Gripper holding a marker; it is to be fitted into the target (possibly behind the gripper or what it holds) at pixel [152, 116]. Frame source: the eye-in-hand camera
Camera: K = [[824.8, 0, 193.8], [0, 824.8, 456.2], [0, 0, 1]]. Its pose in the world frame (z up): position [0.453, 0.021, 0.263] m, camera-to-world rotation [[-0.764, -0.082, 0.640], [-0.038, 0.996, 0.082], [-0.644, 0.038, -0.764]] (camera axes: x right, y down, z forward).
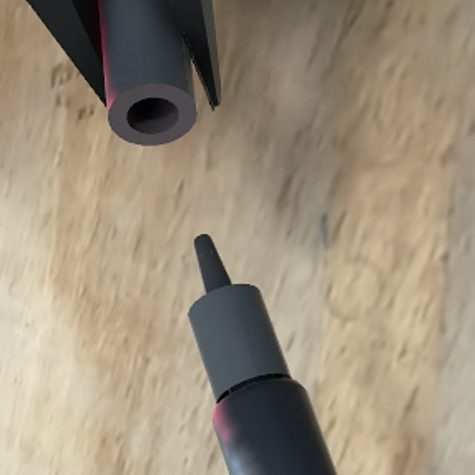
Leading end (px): [201, 238]
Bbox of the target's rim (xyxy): [126, 97, 178, 134]
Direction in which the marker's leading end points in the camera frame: [-0.28, -0.91, 0.31]
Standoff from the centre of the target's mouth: 27 mm
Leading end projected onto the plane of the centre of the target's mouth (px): [185, 97]
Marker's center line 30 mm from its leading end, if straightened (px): [221, 417]
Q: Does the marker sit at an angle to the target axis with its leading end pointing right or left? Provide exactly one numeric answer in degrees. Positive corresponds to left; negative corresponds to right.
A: 11
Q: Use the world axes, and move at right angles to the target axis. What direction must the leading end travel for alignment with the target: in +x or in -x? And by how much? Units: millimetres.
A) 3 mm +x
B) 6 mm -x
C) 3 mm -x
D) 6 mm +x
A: D
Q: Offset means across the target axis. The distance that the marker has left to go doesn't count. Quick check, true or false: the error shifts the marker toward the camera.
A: True
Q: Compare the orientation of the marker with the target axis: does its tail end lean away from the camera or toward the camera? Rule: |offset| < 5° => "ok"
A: ok
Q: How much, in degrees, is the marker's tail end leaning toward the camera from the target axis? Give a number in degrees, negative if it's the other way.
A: 1
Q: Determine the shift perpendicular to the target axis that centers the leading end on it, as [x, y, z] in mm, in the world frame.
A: [6.5, 2.2, 1.0]
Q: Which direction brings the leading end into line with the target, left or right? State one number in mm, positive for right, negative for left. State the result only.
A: -6
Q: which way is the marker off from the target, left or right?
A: right
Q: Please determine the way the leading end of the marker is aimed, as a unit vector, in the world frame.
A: [0.49, -0.87, -0.09]
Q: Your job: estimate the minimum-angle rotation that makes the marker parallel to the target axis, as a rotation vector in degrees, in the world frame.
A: [5, 4, -9]
